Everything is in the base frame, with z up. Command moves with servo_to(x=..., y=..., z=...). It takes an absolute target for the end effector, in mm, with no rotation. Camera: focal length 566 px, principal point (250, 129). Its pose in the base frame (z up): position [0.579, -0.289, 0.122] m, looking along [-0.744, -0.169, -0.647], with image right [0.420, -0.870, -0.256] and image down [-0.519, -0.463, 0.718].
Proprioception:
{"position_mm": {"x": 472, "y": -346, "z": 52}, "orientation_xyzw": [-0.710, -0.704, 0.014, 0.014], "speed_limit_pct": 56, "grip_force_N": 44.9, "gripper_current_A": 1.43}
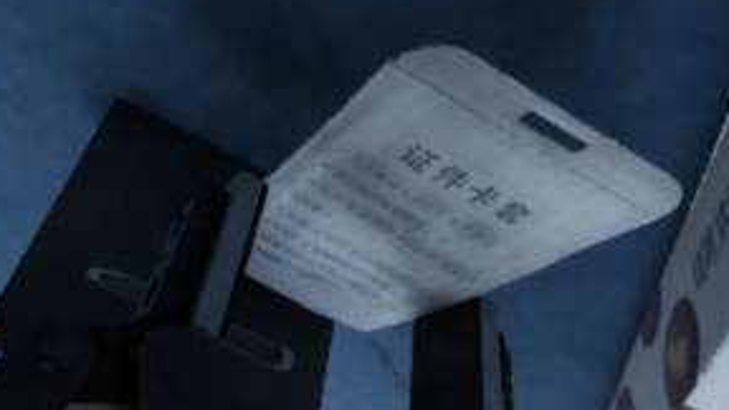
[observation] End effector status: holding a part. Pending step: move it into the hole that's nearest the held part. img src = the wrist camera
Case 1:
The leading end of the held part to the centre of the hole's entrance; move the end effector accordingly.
servo_to(x=454, y=-328, z=62)
